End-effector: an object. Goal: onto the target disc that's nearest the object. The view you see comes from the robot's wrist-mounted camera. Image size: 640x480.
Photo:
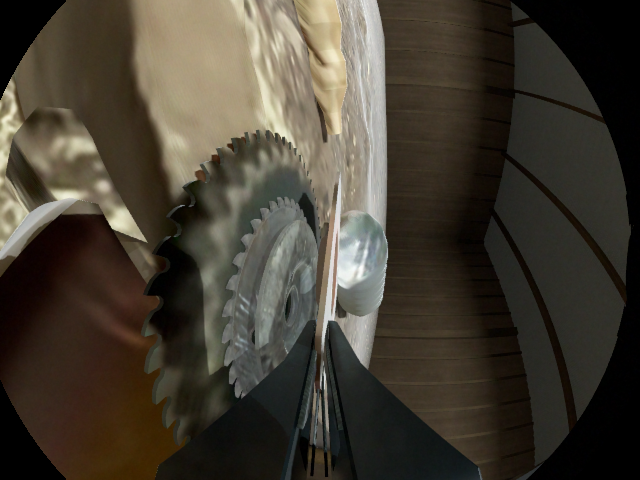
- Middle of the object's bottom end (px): (320, 271)
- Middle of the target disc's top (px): (301, 304)
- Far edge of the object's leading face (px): (323, 273)
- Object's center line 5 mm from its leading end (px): (329, 272)
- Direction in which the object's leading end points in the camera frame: [-0.99, -0.06, 0.11]
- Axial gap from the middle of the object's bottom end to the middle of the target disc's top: 5.3 mm
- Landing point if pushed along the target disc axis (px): (311, 270)
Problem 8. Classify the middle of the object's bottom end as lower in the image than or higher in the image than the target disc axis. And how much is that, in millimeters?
Higher, 18.8 mm
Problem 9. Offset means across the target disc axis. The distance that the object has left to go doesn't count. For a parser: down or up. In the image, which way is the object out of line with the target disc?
up
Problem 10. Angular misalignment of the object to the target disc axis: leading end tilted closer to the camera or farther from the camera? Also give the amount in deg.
Closer, 7.4 degrees
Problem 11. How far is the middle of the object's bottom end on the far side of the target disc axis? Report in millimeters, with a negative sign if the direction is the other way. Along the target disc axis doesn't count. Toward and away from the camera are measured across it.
13.4
